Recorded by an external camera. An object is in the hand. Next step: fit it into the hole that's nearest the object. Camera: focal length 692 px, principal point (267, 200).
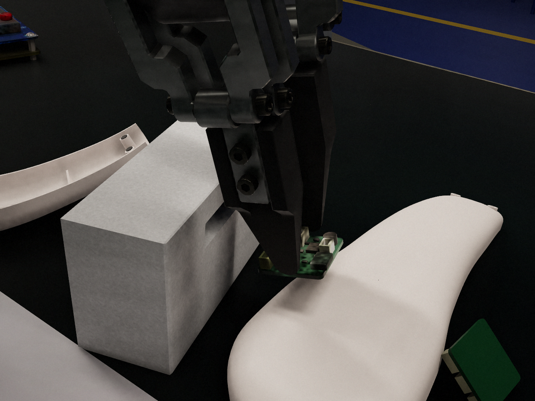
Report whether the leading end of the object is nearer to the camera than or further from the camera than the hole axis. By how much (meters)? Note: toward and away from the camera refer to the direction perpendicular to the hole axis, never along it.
0.0038 m nearer
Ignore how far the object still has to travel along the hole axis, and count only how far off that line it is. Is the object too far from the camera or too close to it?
Too close to the camera, by 3.8 mm.
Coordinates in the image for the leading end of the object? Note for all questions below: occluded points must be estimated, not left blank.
(269, 247)
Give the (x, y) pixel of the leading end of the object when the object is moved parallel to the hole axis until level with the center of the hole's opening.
(212, 234)
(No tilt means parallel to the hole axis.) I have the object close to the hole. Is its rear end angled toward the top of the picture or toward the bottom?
Top
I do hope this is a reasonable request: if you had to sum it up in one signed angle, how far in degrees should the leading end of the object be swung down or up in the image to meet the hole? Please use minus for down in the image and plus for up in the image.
+8°
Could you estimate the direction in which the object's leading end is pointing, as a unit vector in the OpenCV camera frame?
[-0.91, -0.05, 0.41]
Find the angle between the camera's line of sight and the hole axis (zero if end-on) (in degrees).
70
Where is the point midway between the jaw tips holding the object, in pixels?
(301, 252)
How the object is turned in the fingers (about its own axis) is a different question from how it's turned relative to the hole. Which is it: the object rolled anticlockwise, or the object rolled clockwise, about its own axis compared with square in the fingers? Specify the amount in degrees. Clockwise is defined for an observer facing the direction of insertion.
7° clockwise
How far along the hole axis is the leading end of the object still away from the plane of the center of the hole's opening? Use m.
0.0214 m
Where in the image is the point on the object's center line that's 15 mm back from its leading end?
(310, 251)
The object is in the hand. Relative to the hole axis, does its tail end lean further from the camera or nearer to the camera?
Nearer
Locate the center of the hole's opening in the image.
(220, 217)
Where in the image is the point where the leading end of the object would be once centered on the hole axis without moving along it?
(276, 230)
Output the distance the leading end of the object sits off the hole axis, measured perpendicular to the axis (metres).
0.0075
